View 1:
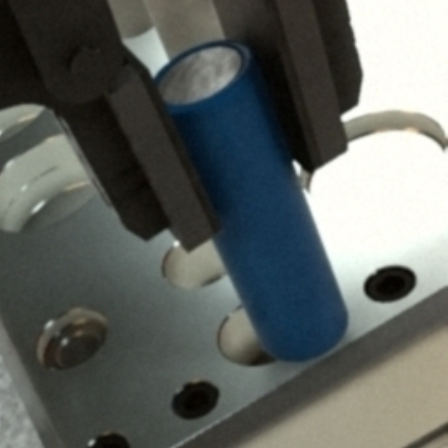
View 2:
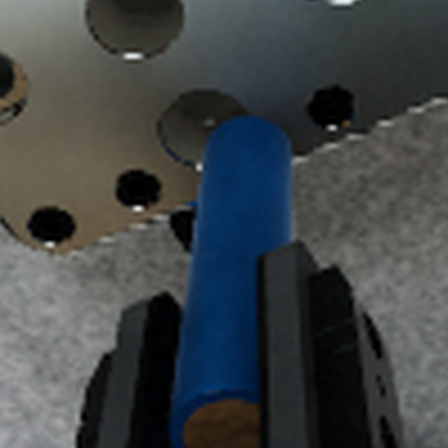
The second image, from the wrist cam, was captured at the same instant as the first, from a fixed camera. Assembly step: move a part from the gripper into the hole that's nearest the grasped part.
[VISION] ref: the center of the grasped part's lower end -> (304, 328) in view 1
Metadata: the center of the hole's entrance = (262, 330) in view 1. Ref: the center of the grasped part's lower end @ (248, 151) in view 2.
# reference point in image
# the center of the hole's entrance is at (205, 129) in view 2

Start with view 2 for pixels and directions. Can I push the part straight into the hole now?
No. Shift the part 9.2 mm left and 3.3 mm closer to the camera. Then push it straight in.
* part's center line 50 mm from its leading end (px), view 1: (225, 139)
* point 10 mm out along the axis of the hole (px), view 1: (248, 298)
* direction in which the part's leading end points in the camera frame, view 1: [0.45, 0.61, 0.65]
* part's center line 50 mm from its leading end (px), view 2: (236, 355)
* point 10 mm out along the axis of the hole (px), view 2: (201, 160)
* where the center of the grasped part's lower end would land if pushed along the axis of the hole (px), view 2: (248, 144)
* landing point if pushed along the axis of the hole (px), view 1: (306, 335)
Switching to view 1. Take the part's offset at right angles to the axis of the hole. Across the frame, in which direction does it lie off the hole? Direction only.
right
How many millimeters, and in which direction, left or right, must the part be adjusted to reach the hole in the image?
7.8 mm, left
